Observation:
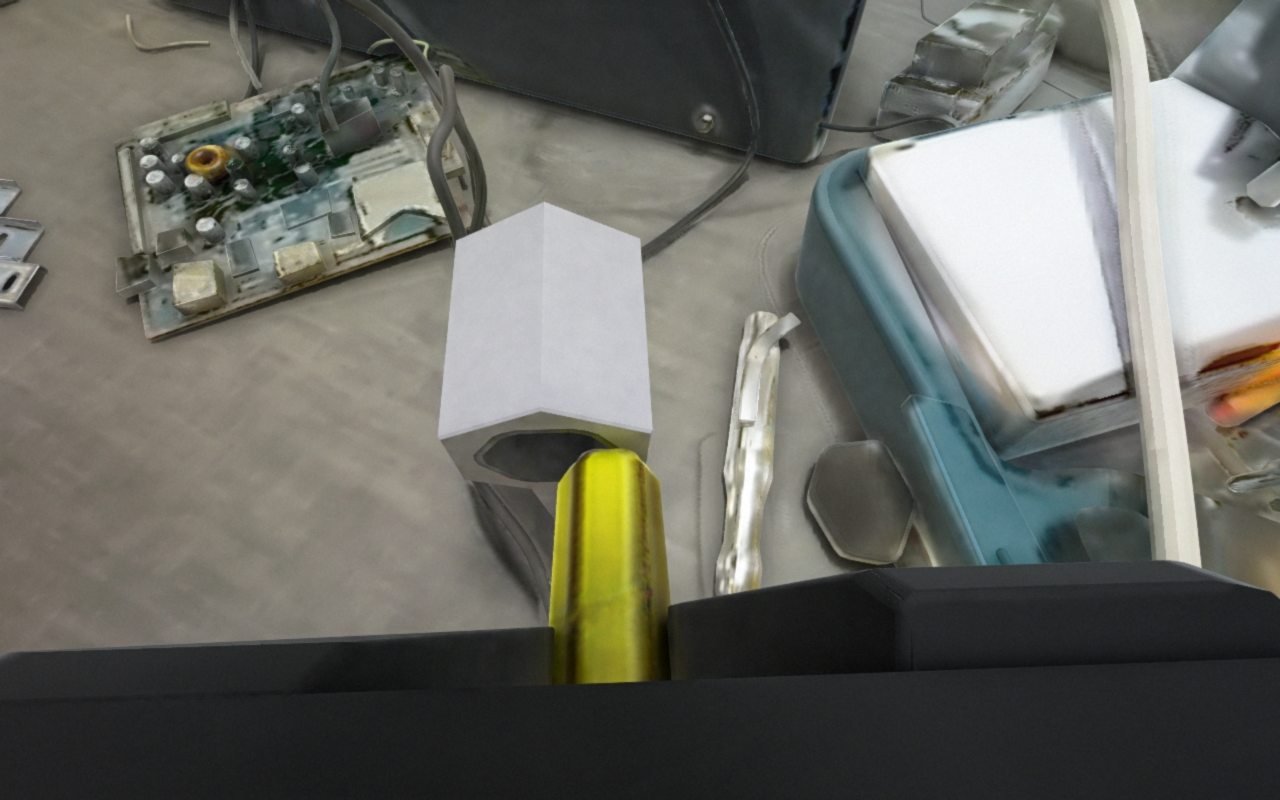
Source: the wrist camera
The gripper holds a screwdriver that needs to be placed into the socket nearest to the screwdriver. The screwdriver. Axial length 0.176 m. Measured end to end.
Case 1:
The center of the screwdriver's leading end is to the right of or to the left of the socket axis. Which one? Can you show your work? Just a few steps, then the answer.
Leading end at (607, 461), socket at (551, 458)
Gap along the axis ≈ 1.1 mm
Pushed straight in, it lands at (607, 456)
Its miss has a component of 56.4 px to the right
Scale that way ≈ 5.15 px/mm
Offset = 56.4 / 5.15 = 11.0 mm
Answer: right
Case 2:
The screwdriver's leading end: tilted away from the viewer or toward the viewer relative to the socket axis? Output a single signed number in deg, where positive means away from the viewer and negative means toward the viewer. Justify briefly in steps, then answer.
If it were straight, the screwdriver would be seen about 70° from end-on
It's seen about 55° from end-on
Its tail end leans 70 - 55 = 15° toward the viewer, so its leading end points away from the viewer
Answer: 15
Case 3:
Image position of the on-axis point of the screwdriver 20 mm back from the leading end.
(610, 556)
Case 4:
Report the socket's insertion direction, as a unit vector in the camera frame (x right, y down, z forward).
[-0.05, -0.90, 0.44]
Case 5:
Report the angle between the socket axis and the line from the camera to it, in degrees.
69°
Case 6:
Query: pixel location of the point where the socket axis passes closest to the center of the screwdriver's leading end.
(551, 463)
